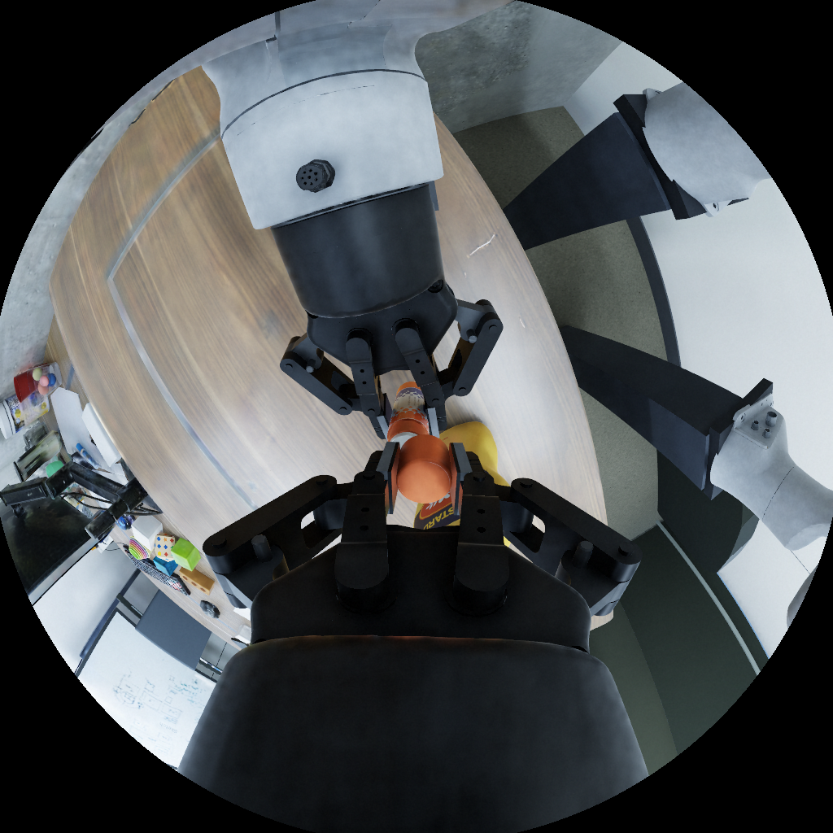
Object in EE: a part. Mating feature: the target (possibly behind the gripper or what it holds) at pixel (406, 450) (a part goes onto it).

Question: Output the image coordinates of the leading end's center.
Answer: (424, 456)
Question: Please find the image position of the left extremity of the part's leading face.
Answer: (399, 454)
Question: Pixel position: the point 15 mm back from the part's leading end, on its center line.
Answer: (424, 471)
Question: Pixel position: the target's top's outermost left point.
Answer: (387, 449)
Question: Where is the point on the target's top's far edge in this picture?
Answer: (406, 466)
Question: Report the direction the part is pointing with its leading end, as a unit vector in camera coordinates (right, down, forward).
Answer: [0.03, -0.41, 0.91]
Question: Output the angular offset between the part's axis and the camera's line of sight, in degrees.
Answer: 32
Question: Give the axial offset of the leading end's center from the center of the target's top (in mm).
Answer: 15.6
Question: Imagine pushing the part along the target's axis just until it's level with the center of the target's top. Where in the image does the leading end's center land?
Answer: (424, 442)
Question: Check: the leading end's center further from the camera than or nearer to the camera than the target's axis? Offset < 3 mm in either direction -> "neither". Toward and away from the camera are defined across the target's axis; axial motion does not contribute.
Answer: nearer
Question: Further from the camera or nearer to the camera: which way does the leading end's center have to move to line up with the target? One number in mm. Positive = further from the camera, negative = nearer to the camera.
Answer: 6.2
